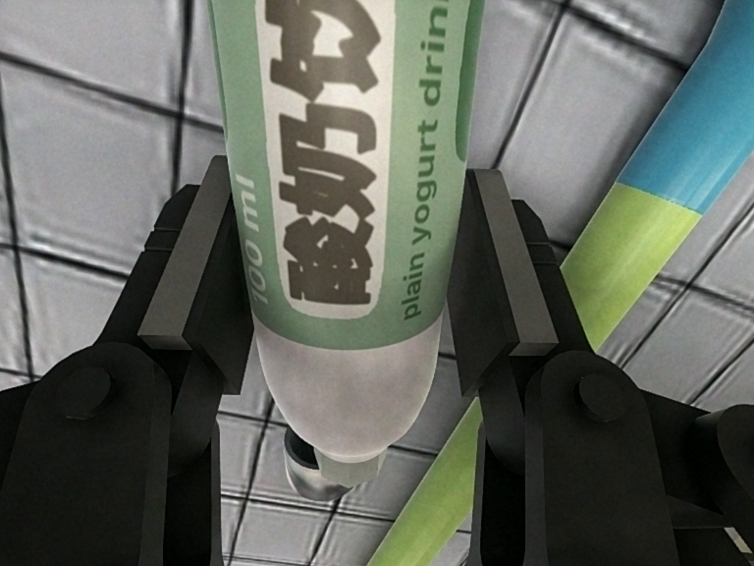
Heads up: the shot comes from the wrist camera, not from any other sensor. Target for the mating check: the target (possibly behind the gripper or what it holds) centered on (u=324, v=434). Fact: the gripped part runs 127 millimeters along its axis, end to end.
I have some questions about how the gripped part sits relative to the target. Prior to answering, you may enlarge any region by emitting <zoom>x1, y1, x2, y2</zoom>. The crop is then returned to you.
<zoom>120, 186, 500, 566</zoom>
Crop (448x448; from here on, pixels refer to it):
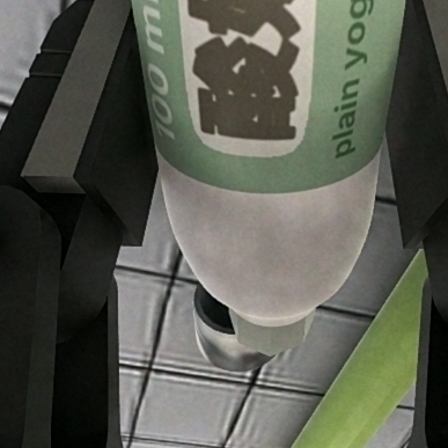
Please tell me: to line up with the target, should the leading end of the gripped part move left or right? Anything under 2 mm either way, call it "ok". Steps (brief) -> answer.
Leading end at (272, 313), target at (241, 292)
Gap along the axis ≈ 5.9 mm
Pushed straight in, it lands at (272, 330)
Its miss has a component of 29.5 px right
Scale that way ≈ 3.99 px/mm
Offset = 29.5 / 3.99 = 7.4 mm
Final answer: Left
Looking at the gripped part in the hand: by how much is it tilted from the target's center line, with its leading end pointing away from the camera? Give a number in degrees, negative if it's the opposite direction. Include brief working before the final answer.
If it were straight, the gripped part would be seen about 38° from end-on
It's seen about 34° from end-on
Its back end leans 38 - 34 = 4° towards the camera, so its leading end points away from the camera
Final answer: 4
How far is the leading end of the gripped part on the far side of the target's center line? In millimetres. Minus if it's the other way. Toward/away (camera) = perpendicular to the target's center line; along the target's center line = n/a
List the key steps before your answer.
Leading end at (272, 313), target at (241, 292)
Gap along the axis ≈ 5.9 mm
Pushed straight in, it lands at (272, 330)
Its miss has a component of 40.0 px towards the camera
Scale that way ≈ 3.41 px/mm
Offset = 40.0 / 3.41 = 11.7 mm
Final answer: -11.7
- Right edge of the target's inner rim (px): (282, 289)
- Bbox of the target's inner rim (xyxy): [199, 262, 282, 329]
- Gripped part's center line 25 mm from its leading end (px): (273, 238)
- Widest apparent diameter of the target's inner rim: 83 px
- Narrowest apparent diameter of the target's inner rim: 66 px
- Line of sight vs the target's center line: 40°
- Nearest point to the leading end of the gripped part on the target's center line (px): (240, 276)
